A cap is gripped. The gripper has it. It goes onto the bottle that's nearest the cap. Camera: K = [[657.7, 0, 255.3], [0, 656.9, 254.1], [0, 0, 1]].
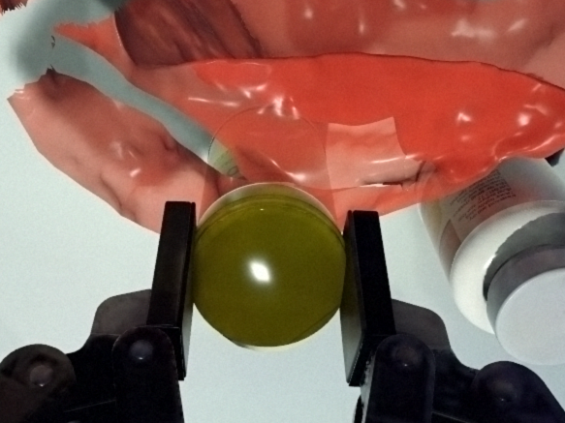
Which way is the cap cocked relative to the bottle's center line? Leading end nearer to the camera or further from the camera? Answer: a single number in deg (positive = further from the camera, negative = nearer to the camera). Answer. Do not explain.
8
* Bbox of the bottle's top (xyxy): [207, 254, 329, 352]
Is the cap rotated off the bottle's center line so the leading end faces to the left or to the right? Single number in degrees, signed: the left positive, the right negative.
1
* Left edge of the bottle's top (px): (207,306)
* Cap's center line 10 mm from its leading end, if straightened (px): (267,276)
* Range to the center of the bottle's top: 19.4 cm
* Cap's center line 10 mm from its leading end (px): (268,271)
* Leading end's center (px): (266,254)
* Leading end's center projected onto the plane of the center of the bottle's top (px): (266,236)
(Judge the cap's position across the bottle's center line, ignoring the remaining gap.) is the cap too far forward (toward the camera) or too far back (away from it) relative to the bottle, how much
too far forward, 24 mm
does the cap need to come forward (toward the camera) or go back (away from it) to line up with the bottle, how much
back, 24 mm
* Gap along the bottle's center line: 9 mm
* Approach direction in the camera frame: [0.01, -0.54, 0.84]
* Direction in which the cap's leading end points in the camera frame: [-0.01, -0.42, 0.91]
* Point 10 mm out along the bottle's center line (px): (268,327)
